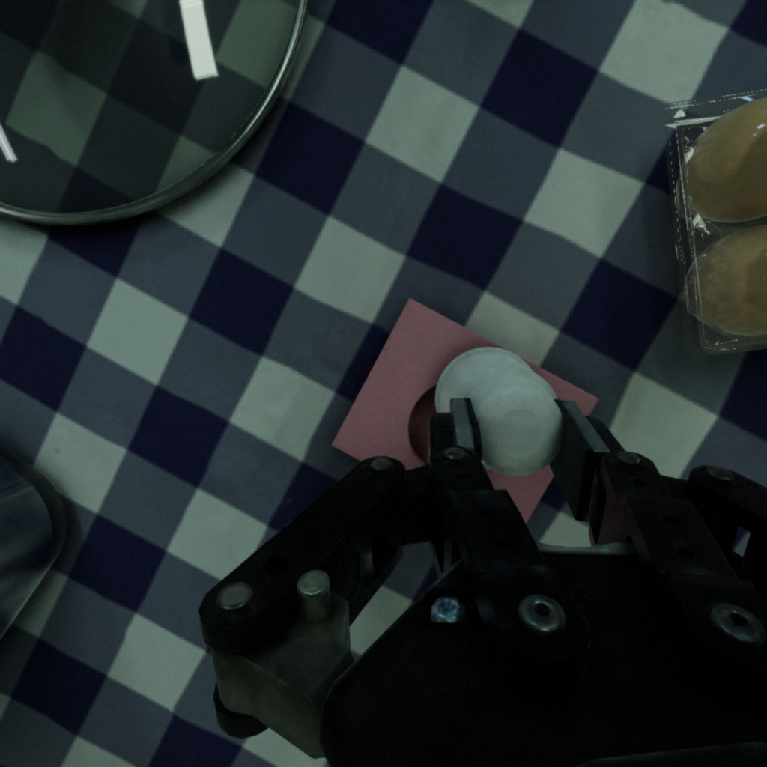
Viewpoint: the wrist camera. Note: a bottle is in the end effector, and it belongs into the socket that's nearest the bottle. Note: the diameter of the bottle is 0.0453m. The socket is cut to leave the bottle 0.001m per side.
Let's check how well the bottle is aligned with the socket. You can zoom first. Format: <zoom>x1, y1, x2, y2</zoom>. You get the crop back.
<zoom>360, 270, 620, 530</zoom>
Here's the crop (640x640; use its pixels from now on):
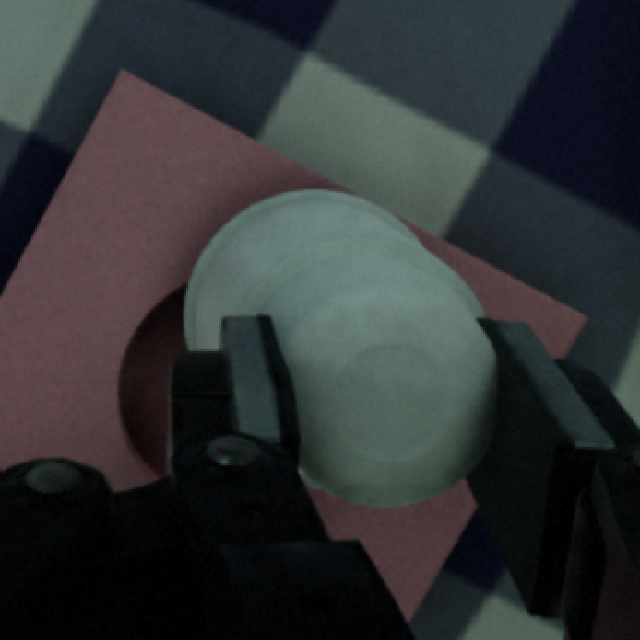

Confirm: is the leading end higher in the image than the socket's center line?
Yes

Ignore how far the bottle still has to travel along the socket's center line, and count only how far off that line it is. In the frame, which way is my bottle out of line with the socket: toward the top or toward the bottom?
top

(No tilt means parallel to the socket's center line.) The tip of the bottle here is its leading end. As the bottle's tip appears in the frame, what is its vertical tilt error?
Tip tilted up

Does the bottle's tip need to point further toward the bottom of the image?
Yes

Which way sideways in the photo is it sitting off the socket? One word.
right

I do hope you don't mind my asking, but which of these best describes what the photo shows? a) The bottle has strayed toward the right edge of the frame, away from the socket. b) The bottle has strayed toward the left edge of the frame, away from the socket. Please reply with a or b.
a
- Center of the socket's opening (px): (246, 396)
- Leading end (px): (311, 316)
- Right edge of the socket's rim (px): (377, 398)
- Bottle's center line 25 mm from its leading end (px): (332, 339)
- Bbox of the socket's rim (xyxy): [117, 268, 377, 523]
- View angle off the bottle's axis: 11 degrees
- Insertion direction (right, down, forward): [0.06, -0.08, 0.99]
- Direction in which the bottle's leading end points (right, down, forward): [0.07, -0.12, 0.99]

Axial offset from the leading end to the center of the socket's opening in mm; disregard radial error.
Unclear from nearly end-on: about 0 to 21 mm. A side view would help.
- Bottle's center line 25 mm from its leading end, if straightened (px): (333, 333)
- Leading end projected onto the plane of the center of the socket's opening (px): (308, 314)
